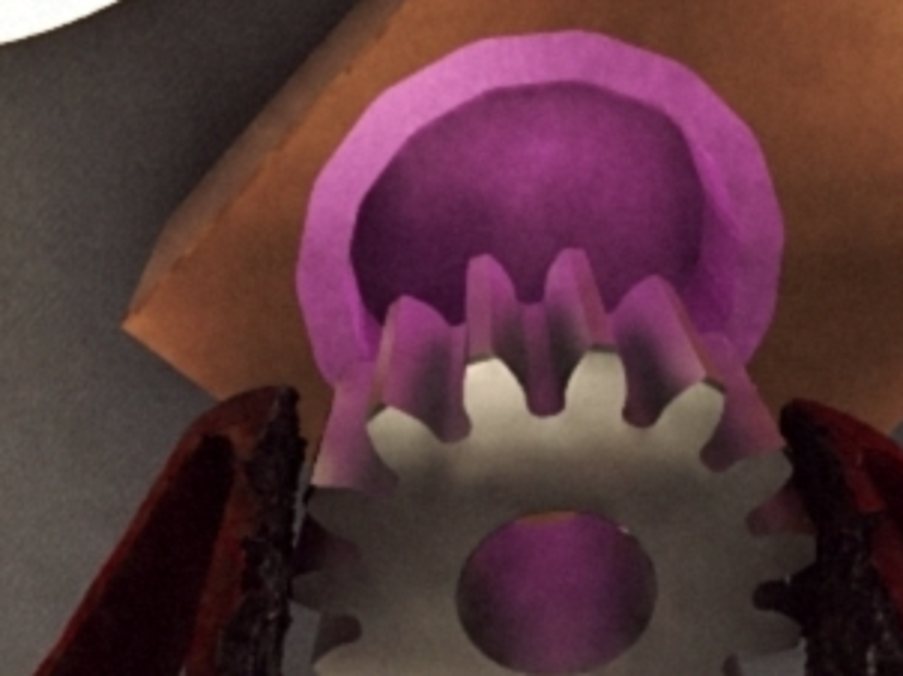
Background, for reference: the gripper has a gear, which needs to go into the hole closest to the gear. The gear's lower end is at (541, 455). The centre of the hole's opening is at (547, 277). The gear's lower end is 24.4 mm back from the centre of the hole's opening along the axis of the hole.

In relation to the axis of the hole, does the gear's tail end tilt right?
no

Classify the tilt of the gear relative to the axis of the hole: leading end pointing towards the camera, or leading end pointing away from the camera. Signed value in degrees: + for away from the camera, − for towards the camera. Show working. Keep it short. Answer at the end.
If it were straight, the gear would be seen about 33° from end-on
It's seen about 27° from end-on
Its tail end leans 33 - 27 = 6° towards the camera, so its leading end points away from the camera
Final answer: +6

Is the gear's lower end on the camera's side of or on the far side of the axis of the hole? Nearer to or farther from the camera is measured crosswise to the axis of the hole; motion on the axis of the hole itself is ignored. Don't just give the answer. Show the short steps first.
Leading end at (541, 455), hole at (547, 277)
Gap along the axis ≈ 24.4 mm
Pushed straight in, it lands at (510, 344)
Its miss has a component of 51.6 px away from the camera
Scale that way ≈ 7.79 px/mm
Offset = 51.6 / 7.79 = 6.6 mm
Final answer: far side
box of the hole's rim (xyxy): [344, 80, 739, 449]
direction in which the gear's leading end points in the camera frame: [0.05, -0.29, 0.96]
